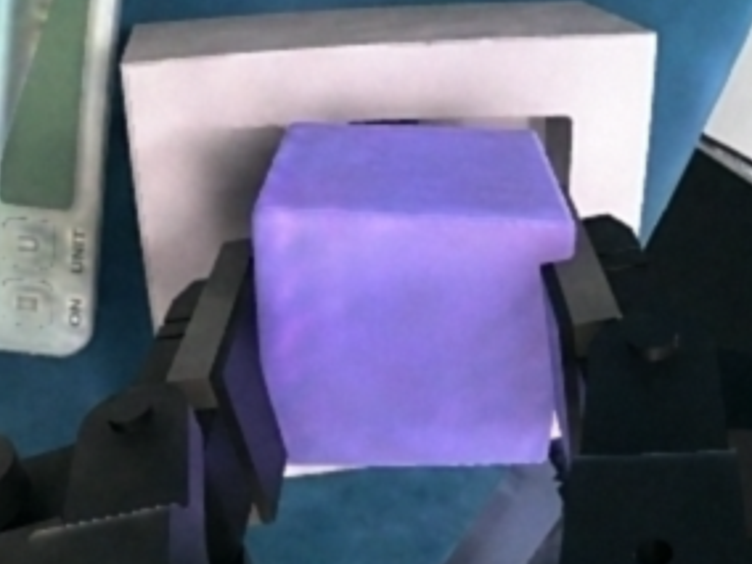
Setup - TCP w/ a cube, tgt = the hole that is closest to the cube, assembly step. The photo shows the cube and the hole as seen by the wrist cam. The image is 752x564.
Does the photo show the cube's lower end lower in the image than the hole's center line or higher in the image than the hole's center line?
higher

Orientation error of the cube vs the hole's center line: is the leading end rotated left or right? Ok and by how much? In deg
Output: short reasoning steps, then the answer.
Leading end at (411, 230)
30 mm back along its center line: (413, 332)
If it were straight, that would be at (467, 327)
The difference has a component of 53.0 px left
At about 7.75 px/mm, that's 53.0 / 7.75 = 6.8 mm
Its rear end leans asin(6.8 / 30) = 13° that way, so its leading end points right
=> 13° right

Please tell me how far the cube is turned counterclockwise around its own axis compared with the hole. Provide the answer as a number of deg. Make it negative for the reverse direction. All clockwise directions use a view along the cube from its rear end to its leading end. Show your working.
Across its leading end, its midline runs from (290, 230) to (533, 230)
Matched to the hole, that would run from (290, 230) to (533, 230)
So it's rolled about 0°
=> 0

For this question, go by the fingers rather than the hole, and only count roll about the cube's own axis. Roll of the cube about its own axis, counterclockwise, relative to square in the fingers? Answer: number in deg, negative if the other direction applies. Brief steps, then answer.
Across its leading end, its midline runs from (290, 230) to (533, 230)
Square in the fingers, that would run from (293, 250) to (532, 210)
So it's rolled about 10° clockwise
=> -10
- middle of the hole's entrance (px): (459, 222)
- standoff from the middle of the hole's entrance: 5.9 mm
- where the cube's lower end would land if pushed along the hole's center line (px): (403, 215)
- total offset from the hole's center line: 9.8 mm
